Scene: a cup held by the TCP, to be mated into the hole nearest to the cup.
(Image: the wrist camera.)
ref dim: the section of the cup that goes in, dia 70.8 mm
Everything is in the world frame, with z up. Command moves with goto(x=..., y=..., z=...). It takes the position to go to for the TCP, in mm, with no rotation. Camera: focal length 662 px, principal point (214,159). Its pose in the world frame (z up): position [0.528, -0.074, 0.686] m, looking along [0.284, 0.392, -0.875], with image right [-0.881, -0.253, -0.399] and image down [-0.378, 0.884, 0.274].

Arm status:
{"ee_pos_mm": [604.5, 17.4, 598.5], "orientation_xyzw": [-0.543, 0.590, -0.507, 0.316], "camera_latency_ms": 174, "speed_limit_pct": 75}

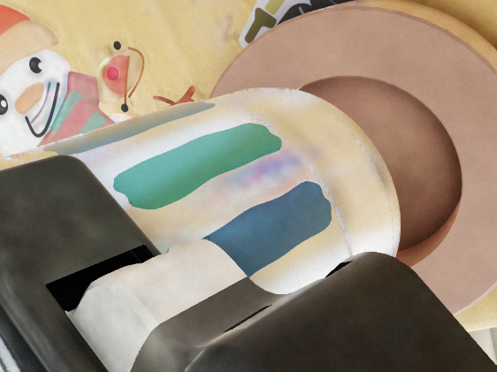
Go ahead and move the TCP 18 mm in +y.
goto(x=604.5, y=35.4, z=598.5)
